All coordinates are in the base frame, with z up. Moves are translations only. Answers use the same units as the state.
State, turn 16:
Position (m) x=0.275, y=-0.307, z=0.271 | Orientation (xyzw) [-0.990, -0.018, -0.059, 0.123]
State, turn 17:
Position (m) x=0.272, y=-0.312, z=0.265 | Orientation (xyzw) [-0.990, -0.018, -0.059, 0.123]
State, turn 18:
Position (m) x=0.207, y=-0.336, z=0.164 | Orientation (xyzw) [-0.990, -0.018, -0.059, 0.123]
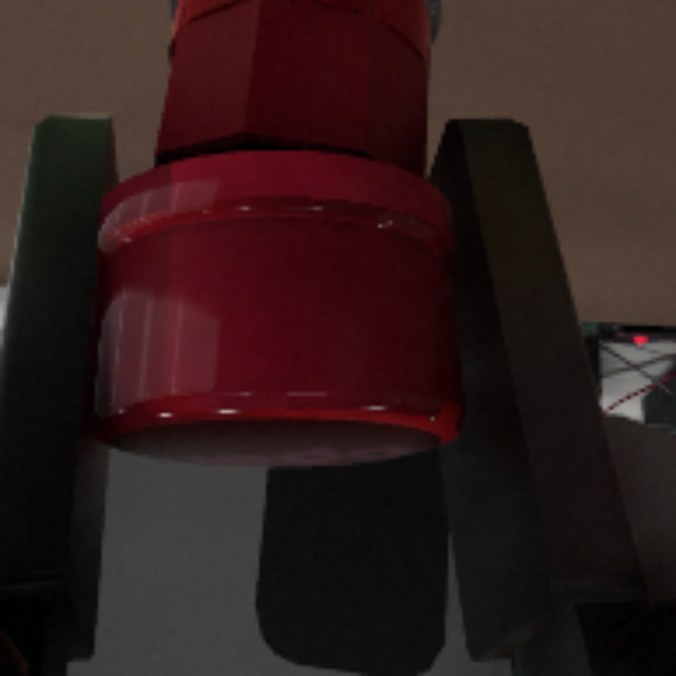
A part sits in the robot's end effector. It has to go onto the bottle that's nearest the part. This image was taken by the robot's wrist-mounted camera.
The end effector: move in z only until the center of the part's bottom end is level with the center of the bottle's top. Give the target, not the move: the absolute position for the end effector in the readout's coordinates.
x=0.207, y=-0.336, z=0.161
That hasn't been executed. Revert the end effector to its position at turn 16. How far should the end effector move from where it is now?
x=0.068, y=0.029, z=0.107
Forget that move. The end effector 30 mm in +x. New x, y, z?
x=0.237, y=-0.336, z=0.164
